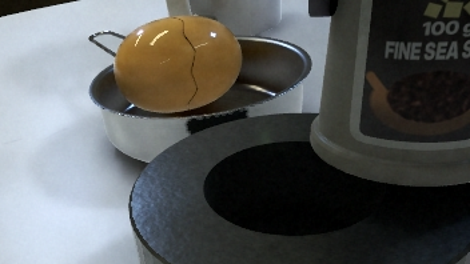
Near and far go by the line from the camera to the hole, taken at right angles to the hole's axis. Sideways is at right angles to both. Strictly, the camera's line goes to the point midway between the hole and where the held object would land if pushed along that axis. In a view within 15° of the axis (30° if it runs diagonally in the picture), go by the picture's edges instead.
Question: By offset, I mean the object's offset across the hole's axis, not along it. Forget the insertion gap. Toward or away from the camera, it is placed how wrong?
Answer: Too far away from the camera

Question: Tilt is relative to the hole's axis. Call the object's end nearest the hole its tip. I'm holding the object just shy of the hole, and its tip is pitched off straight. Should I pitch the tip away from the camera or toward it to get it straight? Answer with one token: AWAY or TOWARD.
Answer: AWAY

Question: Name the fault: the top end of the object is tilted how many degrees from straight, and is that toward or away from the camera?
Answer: 3.6 degrees away from the camera

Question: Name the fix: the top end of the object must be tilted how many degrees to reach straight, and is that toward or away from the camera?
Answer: 3.6 degrees toward the camera

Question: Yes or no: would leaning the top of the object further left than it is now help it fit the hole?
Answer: yes

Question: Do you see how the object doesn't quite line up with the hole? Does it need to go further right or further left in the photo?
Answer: It needs to go further left.

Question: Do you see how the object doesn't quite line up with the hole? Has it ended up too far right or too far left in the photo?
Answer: It's ended up too far right.

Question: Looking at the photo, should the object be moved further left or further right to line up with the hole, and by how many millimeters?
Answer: Further left, 27.1 mm
